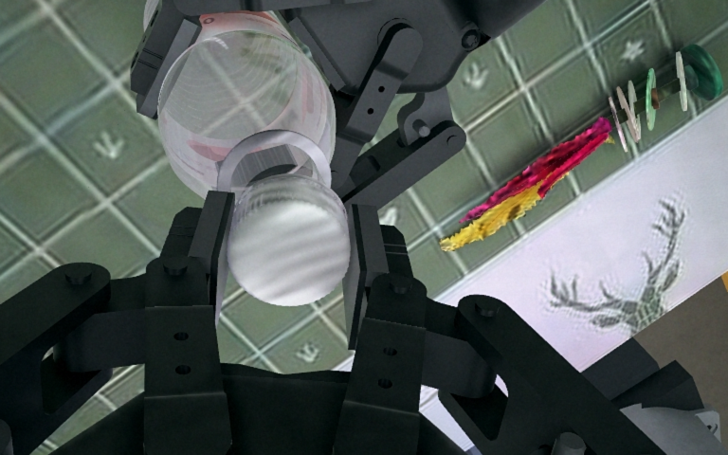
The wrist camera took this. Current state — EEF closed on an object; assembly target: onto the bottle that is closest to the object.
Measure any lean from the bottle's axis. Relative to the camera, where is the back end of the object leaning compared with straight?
Toward the camera
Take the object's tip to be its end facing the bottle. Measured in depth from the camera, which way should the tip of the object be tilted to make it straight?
Toward the camera
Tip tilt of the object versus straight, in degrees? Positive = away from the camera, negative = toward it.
+4.4°
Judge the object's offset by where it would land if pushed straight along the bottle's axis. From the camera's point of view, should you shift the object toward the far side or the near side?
The near side
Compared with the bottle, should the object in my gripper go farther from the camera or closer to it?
It should go closer to the camera.
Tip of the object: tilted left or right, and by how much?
Right by 11.6°
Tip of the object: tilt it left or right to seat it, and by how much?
Left by 11.6°
